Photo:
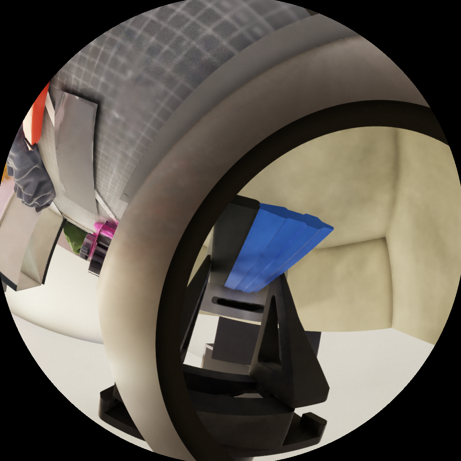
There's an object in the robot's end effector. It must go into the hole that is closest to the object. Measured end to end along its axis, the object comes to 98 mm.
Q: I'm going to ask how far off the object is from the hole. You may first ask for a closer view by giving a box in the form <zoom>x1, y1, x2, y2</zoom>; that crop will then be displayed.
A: <zoom>150, 150, 330, 330</zoom>
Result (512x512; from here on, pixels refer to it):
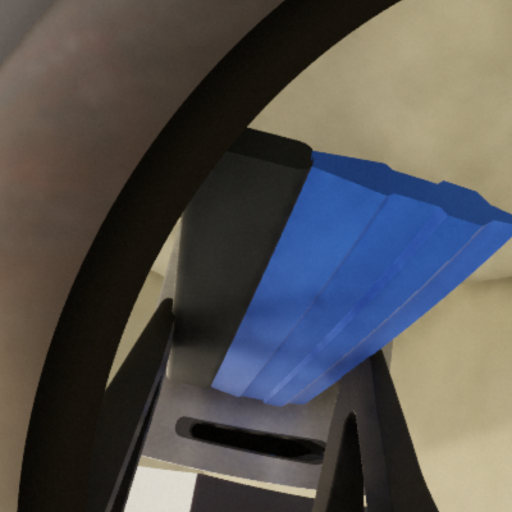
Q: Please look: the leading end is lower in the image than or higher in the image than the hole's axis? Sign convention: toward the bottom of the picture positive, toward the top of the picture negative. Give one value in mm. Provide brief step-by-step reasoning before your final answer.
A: Leading end at (236, 388), hole at (261, 443)
Gap along the axis ≈ 2.2 mm
Pushed straight in, it lands at (235, 389)
Its miss has a component of 54.1 px toward the top of the picture
Scale that way ≈ 3.26 px/mm
Offset = 54.1 / 3.26 = 16.6 mm
Answer: -16.6
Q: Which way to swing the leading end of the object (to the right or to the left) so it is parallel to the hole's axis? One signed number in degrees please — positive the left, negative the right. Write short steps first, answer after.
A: Leading end at (236, 388)
50 mm back along its center line: (277, 330)
If it were straight, that would be at (254, 362)
The difference has a component of 23.3 px to the right
At about 5.06 px/mm, that's 23.3 / 5.06 = 4.6 mm
Its back end leans asin(4.6 / 50) = 5° that way, so its leading end points to the left
Answer: -5
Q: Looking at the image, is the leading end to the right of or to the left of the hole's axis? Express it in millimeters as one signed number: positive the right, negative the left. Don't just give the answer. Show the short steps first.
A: Leading end at (236, 388), hole at (261, 443)
Gap along the axis ≈ 2.2 mm
Pushed straight in, it lands at (235, 389)
Its miss has a component of 25.5 px to the left
Scale that way ≈ 3.34 px/mm
Offset = 25.5 / 3.34 = 7.6 mm
Answer: -7.6
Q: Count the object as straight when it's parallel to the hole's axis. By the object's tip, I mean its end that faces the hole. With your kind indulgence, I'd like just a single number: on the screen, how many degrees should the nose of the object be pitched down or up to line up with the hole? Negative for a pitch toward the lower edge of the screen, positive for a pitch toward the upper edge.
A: +8°
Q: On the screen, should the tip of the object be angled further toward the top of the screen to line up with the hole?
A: Yes
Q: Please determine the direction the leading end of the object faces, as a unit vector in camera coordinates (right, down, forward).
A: [-0.15, 0.54, 0.83]
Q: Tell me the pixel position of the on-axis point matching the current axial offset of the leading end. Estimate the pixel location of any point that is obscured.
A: (262, 443)
